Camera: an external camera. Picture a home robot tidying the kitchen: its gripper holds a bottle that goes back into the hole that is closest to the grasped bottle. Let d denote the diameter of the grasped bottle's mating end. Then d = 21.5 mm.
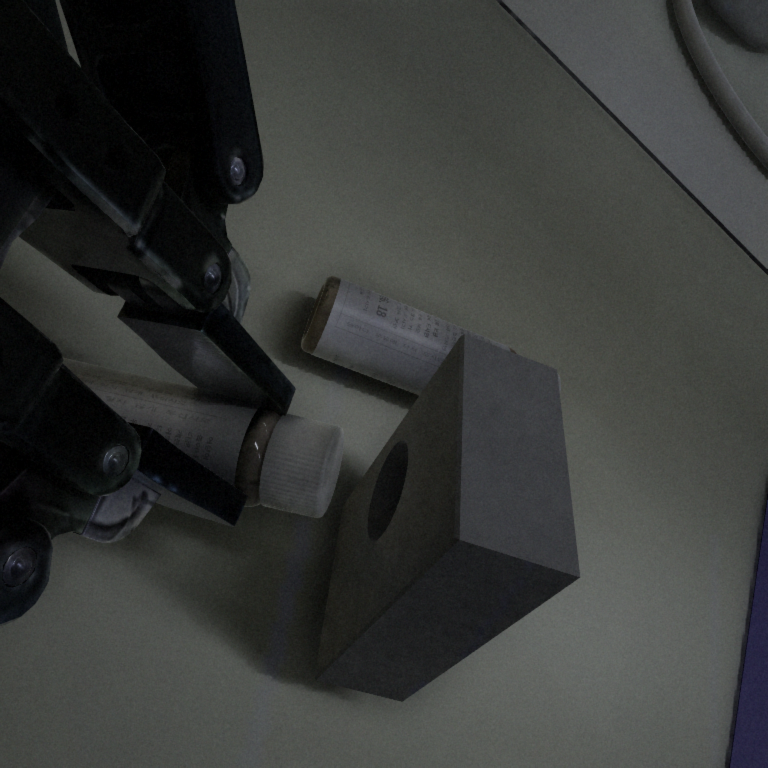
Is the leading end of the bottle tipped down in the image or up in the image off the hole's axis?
up
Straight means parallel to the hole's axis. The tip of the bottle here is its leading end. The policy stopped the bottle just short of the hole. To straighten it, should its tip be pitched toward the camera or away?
Its tip should be pitched away from the camera.
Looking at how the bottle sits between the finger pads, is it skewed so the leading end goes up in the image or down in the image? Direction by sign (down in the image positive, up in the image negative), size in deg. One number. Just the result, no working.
-6
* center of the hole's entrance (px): (387, 489)
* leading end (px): (332, 472)
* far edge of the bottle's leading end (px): (339, 473)
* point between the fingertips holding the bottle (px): (229, 446)
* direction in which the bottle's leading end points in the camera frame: [0.97, 0.21, -0.11]
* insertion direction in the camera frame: [0.92, 0.33, 0.21]
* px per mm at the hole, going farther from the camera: 1.2
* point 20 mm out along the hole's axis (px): (304, 463)
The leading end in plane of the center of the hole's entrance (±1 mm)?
no
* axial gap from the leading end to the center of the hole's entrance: 13 mm
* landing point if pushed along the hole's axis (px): (386, 490)
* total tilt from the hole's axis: 20 degrees
